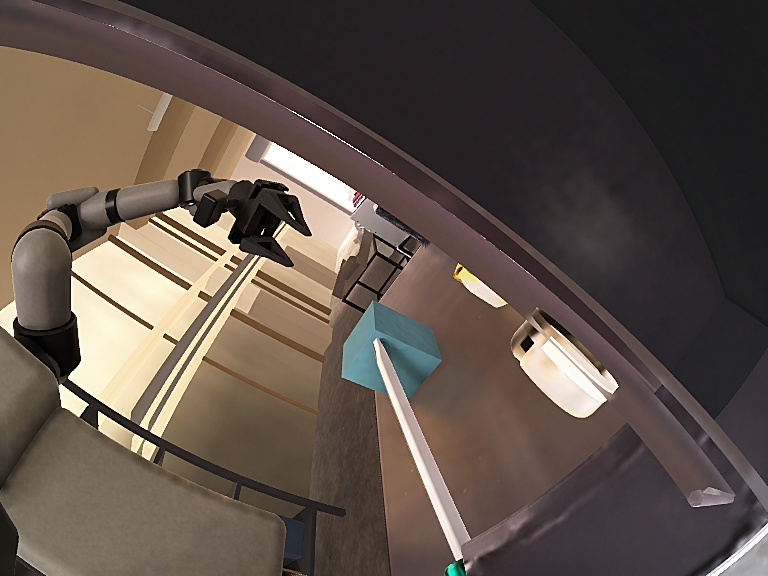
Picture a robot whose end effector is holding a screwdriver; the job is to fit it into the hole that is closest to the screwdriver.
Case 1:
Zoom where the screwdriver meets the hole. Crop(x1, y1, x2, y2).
crop(320, 300, 420, 400)
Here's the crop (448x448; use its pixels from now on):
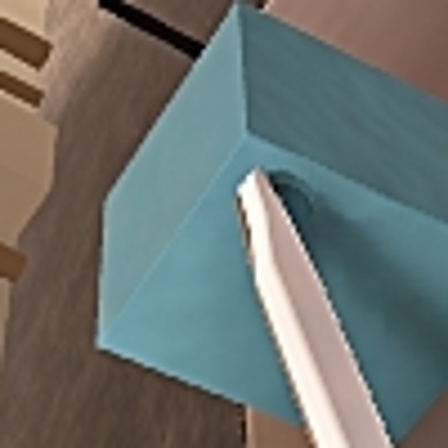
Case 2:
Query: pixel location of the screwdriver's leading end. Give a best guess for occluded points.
(246, 183)
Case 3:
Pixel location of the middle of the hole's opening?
(275, 212)
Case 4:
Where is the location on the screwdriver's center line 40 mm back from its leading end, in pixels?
(320, 382)
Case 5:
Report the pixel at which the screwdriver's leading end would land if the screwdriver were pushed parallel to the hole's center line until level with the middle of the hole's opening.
(245, 162)
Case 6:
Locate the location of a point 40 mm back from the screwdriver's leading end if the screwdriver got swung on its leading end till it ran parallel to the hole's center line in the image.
(261, 390)
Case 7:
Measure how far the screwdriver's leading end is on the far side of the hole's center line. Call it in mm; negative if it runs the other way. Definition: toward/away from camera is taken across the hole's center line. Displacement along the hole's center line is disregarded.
-8.9
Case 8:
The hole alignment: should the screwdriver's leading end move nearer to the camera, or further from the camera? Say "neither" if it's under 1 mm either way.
Further
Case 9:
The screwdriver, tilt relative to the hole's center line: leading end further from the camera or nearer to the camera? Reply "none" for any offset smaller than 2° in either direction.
none
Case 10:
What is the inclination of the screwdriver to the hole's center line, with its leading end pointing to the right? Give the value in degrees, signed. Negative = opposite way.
-9
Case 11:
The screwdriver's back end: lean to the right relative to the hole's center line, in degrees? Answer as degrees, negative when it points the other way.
9
